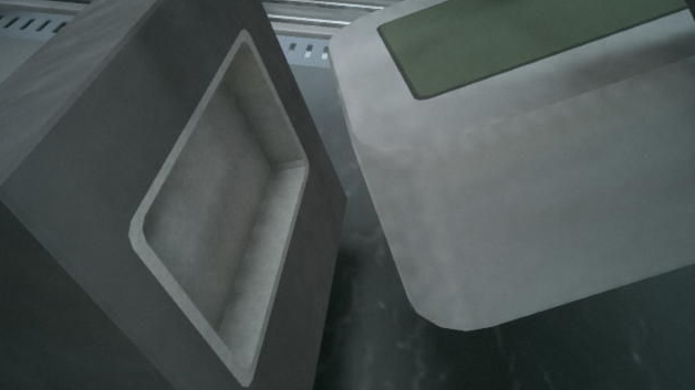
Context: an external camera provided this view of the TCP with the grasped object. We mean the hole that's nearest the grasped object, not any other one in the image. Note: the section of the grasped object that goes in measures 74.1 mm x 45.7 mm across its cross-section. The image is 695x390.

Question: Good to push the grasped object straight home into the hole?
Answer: Not yet. Swing the grasped object's rear end 8 degrees down in the image and 14 degrees towards the camera, pivoting on its leading end. Roll it 4 degrees counterclockwise, as seen from its rear end. Then push it straight in.

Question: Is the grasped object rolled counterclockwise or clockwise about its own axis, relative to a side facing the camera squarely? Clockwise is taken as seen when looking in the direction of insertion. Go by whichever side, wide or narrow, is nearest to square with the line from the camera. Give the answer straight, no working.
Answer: Counterclockwise
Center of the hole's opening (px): [246, 189]
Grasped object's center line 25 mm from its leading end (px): [469, 132]
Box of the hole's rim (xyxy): [136, 36, 306, 375]
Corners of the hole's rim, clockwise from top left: [245, 36], [306, 166], [248, 375], [136, 230]
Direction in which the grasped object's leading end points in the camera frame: [-0.94, 0.32, 0.08]
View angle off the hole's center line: 63 degrees
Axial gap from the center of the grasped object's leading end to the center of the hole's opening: 31 mm
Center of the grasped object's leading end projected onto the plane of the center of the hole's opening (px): [246, 189]
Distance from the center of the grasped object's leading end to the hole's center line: 0 mm
